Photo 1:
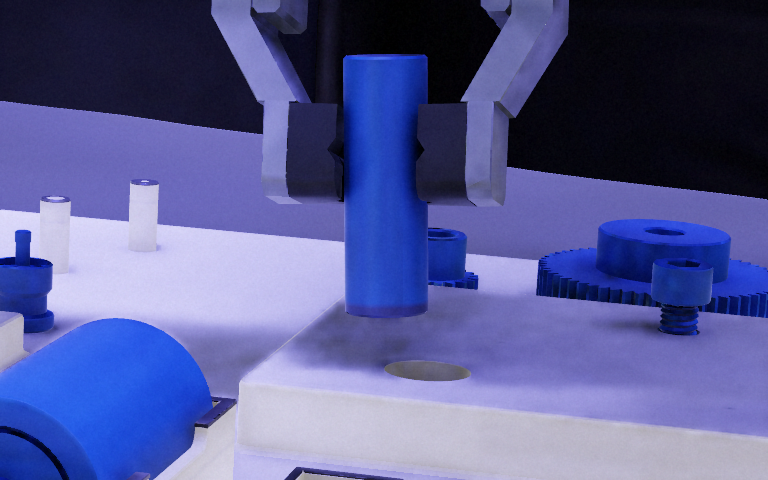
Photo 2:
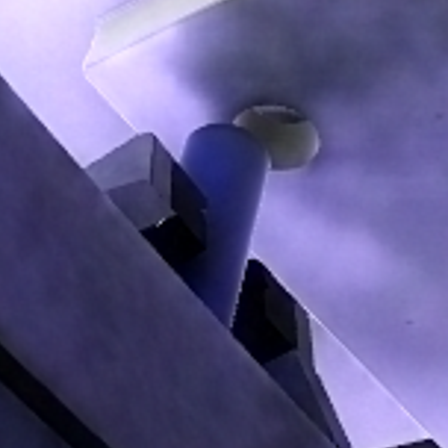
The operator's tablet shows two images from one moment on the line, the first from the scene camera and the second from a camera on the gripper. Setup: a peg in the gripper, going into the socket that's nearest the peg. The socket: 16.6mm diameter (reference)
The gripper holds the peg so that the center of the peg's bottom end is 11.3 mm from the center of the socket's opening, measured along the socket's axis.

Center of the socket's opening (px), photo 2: (274, 139)
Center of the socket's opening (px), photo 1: (427, 370)
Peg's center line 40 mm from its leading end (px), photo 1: (384, 106)
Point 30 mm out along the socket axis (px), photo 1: (436, 219)
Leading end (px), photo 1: (386, 312)
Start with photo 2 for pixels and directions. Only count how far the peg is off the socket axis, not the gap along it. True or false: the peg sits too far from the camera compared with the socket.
False
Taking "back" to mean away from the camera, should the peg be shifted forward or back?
back
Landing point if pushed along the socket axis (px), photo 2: (237, 115)
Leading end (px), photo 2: (226, 157)
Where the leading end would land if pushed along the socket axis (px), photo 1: (383, 369)
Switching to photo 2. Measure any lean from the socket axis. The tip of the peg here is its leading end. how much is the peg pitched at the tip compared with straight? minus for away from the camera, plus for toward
-6°
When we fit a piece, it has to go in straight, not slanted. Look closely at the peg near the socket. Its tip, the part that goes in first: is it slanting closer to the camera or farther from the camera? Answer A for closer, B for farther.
B
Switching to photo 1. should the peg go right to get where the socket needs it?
yes
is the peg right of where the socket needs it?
no
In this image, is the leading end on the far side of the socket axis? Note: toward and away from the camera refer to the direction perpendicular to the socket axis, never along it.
No
